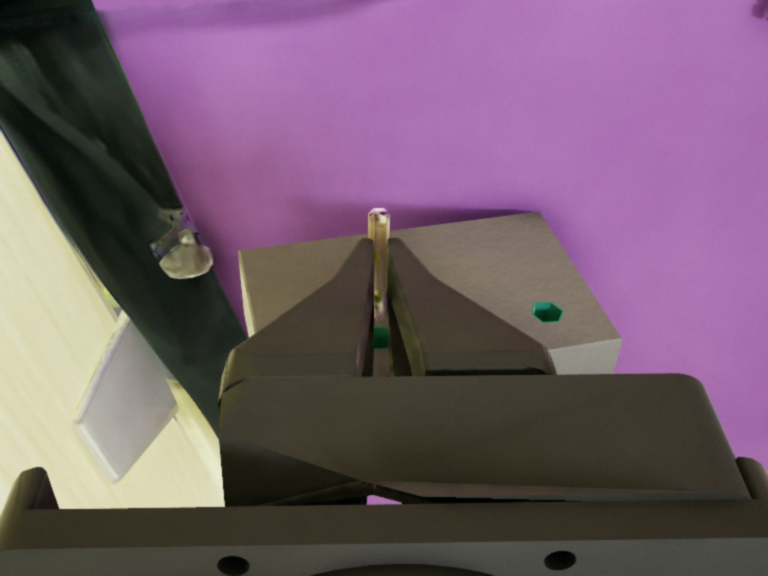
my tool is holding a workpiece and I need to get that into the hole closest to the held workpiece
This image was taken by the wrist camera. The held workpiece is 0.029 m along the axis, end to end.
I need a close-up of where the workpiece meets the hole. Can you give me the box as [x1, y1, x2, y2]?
[280, 200, 460, 380]
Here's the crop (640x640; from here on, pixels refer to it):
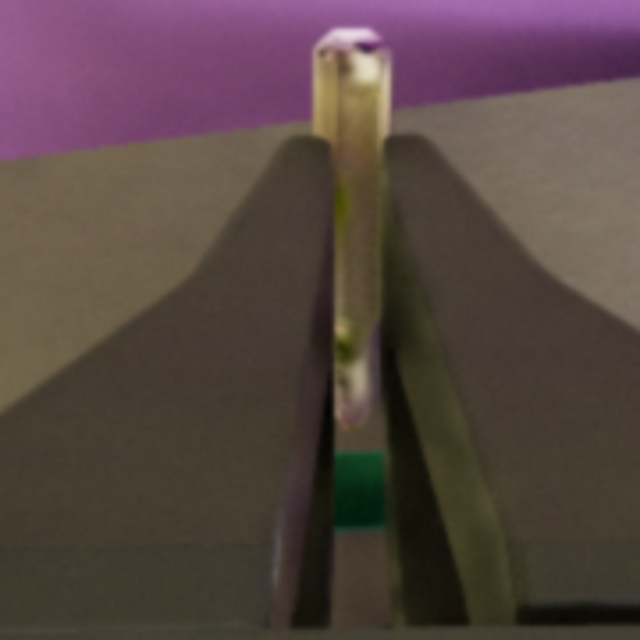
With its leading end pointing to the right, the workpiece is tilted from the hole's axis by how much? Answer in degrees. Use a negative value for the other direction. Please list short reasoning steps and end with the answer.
Leading end at [352, 427]
20 mm back along its center line: [352, 171]
If it were straight, that would be at [359, 194]
The difference has a component of 7.6 px to the left
At about 15.71 px/mm, that's 7.6 / 15.71 = 0.5 mm
Its tail end leans asin(0.5 / 20) = 1° that way, so its leading end points to the right
Final answer: 1
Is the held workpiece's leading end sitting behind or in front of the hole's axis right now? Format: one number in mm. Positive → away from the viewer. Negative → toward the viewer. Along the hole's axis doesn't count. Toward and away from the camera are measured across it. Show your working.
Leading end at [352, 427], hole at [358, 490]
Gap along the axis ≈ 7.8 mm
Pushed straight in, it lands at [349, 510]
Its miss has a component of 20.7 px toward the viewer
Scale that way ≈ 10.04 px/mm
Offset = 20.7 / 10.04 = 2.1 mm
Final answer: -2.1
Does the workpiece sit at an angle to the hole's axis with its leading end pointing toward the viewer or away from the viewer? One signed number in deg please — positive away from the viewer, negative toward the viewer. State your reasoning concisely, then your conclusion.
Leading end at [352, 427]
20 mm back along its center line: [352, 171]
If it were straight, that would be at [359, 194]
The difference has a component of 25.3 px away from the viewer
At about 9.73 px/mm, that's 25.3 / 9.73 = 2.6 mm
Its tail end leans asin(2.6 / 20) = 7° that way, so its leading end points toward the viewer
Final answer: -7
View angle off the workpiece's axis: 55 deg
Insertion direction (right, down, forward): [-0.03, 0.76, 0.65]
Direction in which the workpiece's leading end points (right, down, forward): [-0.01, 0.84, 0.55]
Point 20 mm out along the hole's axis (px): [366, 269]
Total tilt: 8 deg
